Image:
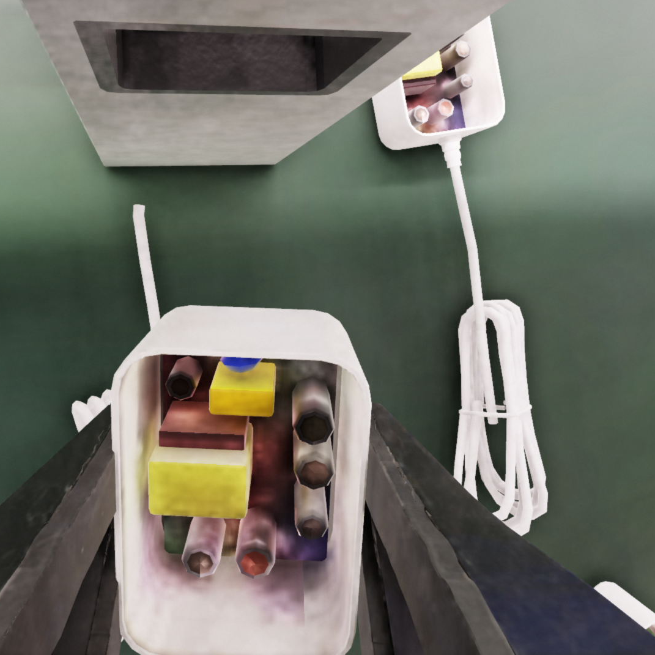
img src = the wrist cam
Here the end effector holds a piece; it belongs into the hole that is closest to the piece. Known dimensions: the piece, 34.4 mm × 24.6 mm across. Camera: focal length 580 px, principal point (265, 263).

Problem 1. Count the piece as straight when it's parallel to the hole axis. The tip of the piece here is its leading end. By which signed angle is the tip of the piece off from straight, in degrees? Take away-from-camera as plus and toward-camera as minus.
-10°
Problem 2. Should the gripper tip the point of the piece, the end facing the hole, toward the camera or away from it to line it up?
Away from it
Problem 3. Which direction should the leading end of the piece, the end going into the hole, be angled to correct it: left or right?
left
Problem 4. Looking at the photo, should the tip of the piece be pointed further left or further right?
It should be pointed further left.
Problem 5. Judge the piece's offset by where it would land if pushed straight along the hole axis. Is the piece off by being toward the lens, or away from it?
Toward the lens, 1.9 mm.
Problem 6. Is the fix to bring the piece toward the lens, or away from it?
Away from the lens, 1.9 mm.
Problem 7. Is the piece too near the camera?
Yes
